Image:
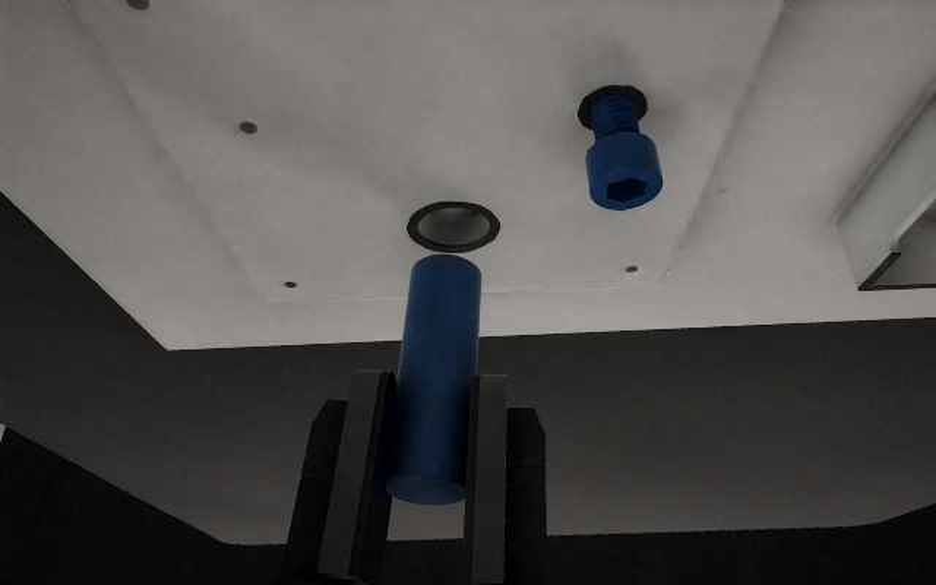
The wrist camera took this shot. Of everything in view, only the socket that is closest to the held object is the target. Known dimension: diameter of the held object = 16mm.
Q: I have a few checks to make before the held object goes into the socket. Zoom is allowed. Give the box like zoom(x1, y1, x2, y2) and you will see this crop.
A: zoom(200, 80, 680, 560)
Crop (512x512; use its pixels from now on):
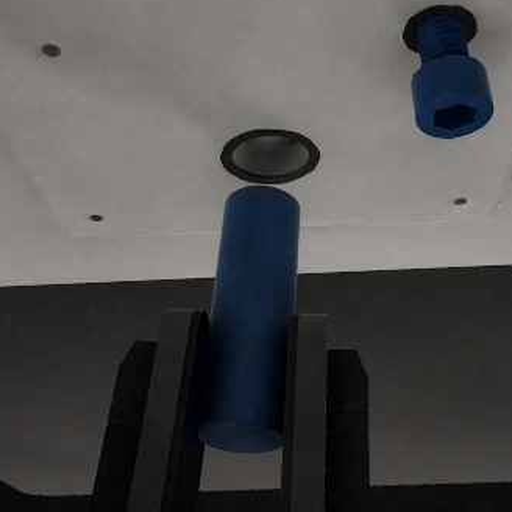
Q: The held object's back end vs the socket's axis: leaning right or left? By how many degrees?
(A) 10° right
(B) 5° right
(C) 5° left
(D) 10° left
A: C
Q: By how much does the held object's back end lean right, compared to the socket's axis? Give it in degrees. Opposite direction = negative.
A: -5
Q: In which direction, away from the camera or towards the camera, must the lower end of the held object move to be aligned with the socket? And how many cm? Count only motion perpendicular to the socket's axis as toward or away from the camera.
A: 0.17 cm away
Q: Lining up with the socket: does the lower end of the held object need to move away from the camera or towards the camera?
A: Away
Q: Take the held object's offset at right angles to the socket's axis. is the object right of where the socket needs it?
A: no
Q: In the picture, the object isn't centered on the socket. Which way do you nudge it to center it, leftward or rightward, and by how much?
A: Rightward, 1.9 mm
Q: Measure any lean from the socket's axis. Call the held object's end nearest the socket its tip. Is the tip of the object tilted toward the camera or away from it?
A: away
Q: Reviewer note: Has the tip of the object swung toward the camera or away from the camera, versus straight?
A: The tip has swung 7° away from the camera.
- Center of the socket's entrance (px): (270,158)
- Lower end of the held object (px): (262,207)
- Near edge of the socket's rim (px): (270,135)
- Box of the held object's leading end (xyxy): [224, 183, 300, 229]
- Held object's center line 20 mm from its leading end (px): (255,289)
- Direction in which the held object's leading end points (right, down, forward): [0.06, -0.81, 0.58]
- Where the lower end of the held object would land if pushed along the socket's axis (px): (261,154)
